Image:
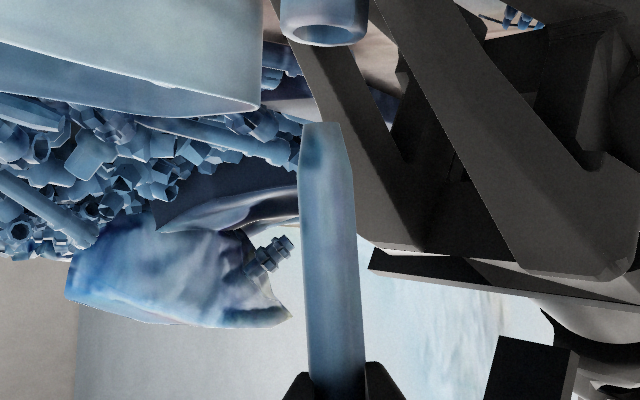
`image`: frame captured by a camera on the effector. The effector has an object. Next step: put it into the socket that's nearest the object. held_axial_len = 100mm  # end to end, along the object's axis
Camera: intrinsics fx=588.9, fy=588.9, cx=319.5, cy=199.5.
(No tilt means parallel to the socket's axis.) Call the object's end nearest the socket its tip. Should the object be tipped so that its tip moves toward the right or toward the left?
Its tip should move toward the right.
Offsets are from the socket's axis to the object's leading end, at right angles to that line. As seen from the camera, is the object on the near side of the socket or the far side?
far
